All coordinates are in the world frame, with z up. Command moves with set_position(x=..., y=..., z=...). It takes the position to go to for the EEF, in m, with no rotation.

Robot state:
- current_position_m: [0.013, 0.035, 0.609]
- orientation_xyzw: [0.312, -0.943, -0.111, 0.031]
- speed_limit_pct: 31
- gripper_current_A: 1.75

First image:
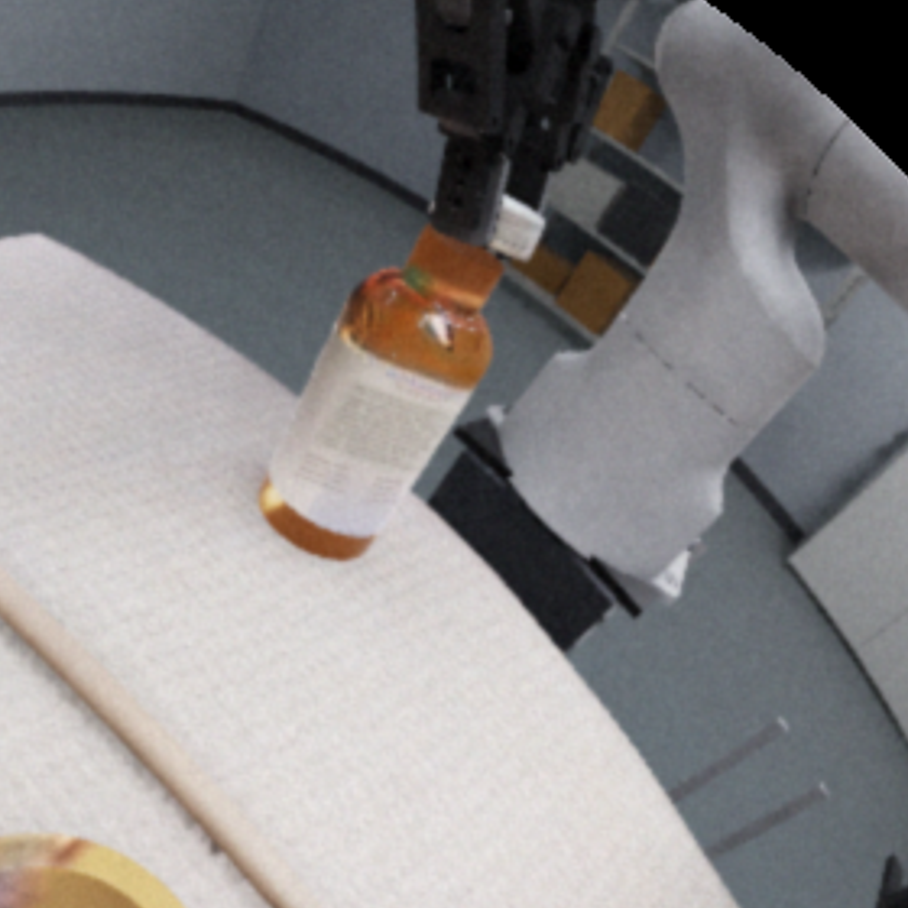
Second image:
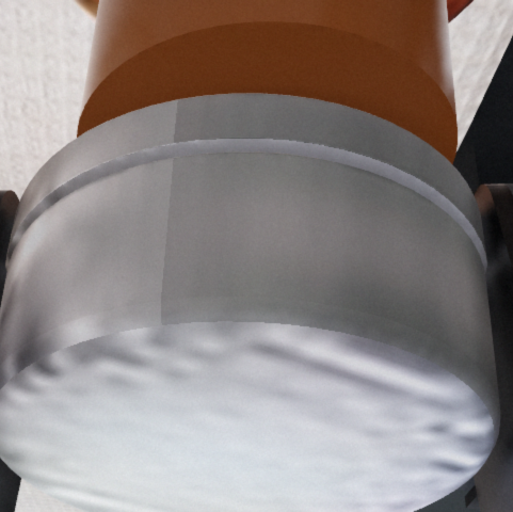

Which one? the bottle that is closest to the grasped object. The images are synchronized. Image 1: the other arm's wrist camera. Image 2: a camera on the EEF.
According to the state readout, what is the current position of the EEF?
[0.013, 0.035, 0.609]
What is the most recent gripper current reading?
1.75 A
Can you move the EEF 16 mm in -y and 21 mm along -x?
set_position(x=-0.008, y=0.019, z=0.609)
